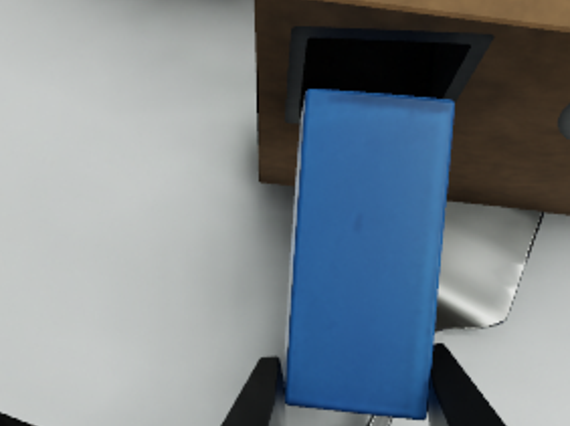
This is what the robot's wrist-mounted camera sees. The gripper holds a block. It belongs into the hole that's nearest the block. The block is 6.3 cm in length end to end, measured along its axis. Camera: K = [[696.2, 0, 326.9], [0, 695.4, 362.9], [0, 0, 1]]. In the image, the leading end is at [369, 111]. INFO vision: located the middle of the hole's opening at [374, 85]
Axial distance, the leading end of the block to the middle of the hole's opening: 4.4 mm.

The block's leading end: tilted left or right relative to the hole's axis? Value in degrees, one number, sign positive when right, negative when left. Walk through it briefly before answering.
Leading end at [369, 111]
50 mm back along its center line: [349, 341]
If it were straight, that would be at [352, 340]
The difference has a component of 2.6 px left
At about 4.64 px/mm, that's 2.6 / 4.64 = 0.6 mm
Its tail end leans asin(0.6 / 50) = 1° that way, so its leading end points right
Answer: 1
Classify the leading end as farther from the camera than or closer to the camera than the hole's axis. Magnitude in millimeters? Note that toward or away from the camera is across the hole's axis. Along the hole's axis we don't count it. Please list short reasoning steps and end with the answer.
Leading end at [369, 111], hole at [374, 85]
Gap along the axis ≈ 4.4 mm
Pushed straight in, it lands at [370, 91]
Its miss has a component of 6.8 px farther from the camera
Scale that way ≈ 2.3 px/mm
Offset = 6.8 / 2.3 = 3.0 mm
Answer: farther, 3.0 mm
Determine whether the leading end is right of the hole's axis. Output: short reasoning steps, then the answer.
Leading end at [369, 111], hole at [374, 85]
Gap along the axis ≈ 4.4 mm
Pushed straight in, it lands at [370, 91]
Its miss has a component of 3.5 px left
Scale that way ≈ 4.68 px/mm
Offset = 3.5 / 4.68 = 0.7 mm
Answer: no
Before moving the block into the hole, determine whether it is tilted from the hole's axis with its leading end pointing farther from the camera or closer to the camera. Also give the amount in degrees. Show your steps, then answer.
If it were straight, the block would be seen about 64° from end-on
It's seen about 76° from end-on
Its tail end leans 76 - 64 = 12° farther from the camera, so its leading end points closer to the camera
Answer: closer, 12°
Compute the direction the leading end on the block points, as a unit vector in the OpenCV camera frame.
[0.08, -0.99, -0.11]
